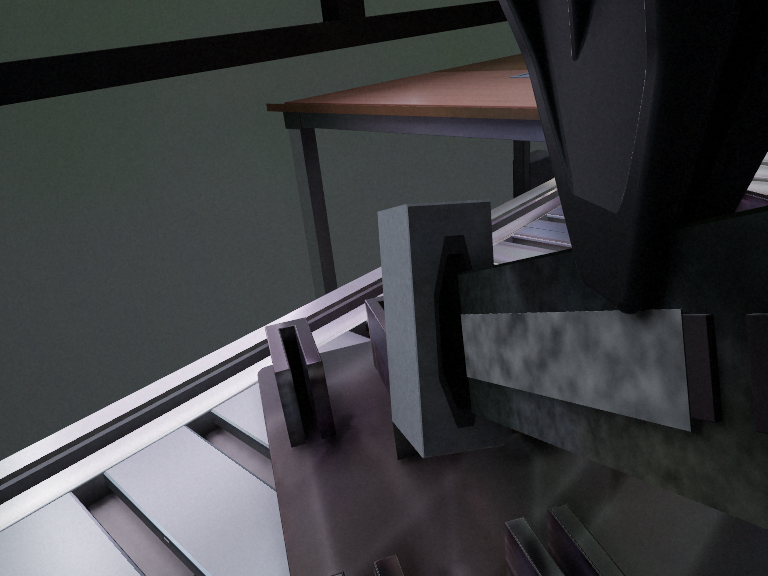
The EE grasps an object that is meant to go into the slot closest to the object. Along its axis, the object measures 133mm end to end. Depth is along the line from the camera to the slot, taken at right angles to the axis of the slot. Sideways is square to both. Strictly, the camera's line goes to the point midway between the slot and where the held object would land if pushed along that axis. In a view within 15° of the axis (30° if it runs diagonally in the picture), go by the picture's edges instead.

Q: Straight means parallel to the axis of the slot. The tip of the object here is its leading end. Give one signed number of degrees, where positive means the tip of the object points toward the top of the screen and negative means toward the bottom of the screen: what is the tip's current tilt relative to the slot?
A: -7
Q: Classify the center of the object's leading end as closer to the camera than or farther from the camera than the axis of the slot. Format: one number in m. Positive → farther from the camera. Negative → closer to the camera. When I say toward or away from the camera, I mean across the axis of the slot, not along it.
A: 0.001
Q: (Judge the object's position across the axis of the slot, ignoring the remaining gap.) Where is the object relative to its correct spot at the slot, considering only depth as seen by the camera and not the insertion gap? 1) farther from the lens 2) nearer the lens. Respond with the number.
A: 1
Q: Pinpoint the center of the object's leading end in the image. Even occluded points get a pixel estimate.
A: [467, 342]
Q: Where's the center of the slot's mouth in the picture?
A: [458, 332]
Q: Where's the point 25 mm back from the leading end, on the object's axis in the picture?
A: [517, 347]
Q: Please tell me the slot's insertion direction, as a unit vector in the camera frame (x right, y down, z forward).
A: [-0.22, -0.07, 0.97]
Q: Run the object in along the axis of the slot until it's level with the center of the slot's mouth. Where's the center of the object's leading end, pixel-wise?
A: [460, 339]
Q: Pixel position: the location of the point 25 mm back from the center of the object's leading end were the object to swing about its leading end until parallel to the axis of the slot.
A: [515, 363]
